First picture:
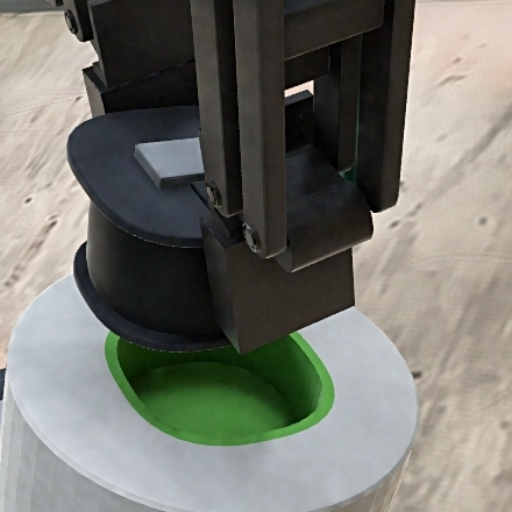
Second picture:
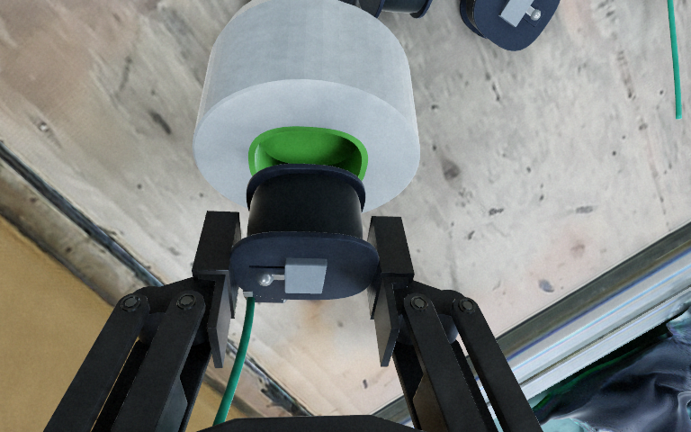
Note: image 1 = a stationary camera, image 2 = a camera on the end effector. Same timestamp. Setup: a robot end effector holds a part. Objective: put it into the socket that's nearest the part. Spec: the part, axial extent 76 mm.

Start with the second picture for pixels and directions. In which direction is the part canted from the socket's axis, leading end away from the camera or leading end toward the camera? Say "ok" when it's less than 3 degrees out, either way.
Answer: ok
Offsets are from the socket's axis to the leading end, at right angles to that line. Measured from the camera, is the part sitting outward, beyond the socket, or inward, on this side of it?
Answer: Inward
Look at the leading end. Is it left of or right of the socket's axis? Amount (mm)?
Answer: Left, 0.3 mm
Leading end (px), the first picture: [181, 286]
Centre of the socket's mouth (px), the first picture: [220, 367]
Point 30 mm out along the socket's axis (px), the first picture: [253, 217]
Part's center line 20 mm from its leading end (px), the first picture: [198, 175]
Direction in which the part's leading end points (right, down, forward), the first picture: [-0.19, 0.80, 0.57]
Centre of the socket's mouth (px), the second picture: [308, 166]
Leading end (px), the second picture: [306, 199]
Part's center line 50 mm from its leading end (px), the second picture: [301, 399]
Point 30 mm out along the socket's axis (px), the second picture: [305, 254]
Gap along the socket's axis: 19.0 mm
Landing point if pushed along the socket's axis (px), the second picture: [308, 144]
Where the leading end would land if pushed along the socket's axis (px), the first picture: [163, 380]
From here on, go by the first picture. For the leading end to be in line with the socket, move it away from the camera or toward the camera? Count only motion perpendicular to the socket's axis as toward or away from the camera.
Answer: Away
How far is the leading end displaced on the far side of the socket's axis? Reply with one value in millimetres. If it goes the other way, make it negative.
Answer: -6.1
